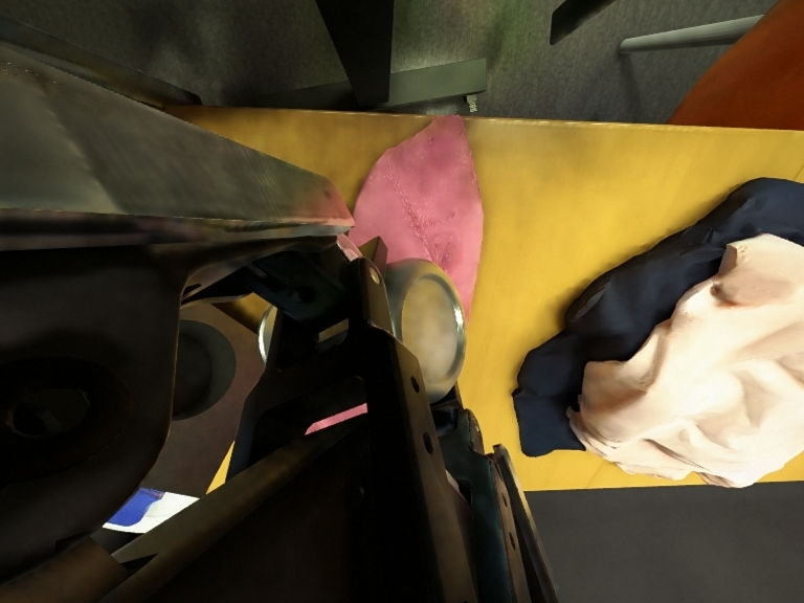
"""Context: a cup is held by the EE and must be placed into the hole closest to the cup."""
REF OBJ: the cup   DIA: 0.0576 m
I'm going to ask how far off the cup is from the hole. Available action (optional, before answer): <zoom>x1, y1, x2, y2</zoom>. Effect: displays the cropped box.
<zoom>30, 110, 510, 590</zoom>
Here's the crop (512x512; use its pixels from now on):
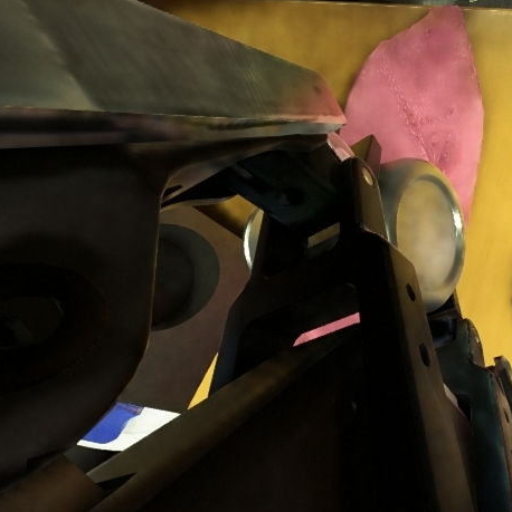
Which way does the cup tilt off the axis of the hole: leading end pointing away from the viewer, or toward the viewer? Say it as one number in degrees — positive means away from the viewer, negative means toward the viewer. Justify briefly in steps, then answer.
Leading end at [300, 241]
50 mm back along its center line: [365, 237]
If it were straight, that would be at [377, 220]
The difference has a component of 13.3 px toward the viewer
At about 1.34 px/mm, that's 13.3 / 1.34 = 9.9 mm
Its tail end leans asin(9.9 / 50) = 11° that way, so its leading end points away from the viewer
Answer: 11
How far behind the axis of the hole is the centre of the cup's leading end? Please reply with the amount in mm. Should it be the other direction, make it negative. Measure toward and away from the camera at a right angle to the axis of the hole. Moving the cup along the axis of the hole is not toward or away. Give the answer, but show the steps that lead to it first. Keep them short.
Leading end at [300, 241], hole at [164, 274]
Gap along the axis ≈ 86.1 mm
Pushed straight in, it lands at [214, 264]
Its miss has a component of 50.8 px away from the viewer
Scale that way ≈ 1.84 px/mm
Offset = 50.8 / 1.84 = 27.6 mm
Answer: 27.6
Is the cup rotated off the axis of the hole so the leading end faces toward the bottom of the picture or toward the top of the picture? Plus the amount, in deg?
Up, 6°
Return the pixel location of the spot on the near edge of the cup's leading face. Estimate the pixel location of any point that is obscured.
[242, 256]
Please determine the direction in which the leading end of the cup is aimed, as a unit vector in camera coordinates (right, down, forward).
[-0.76, 0.12, 0.64]
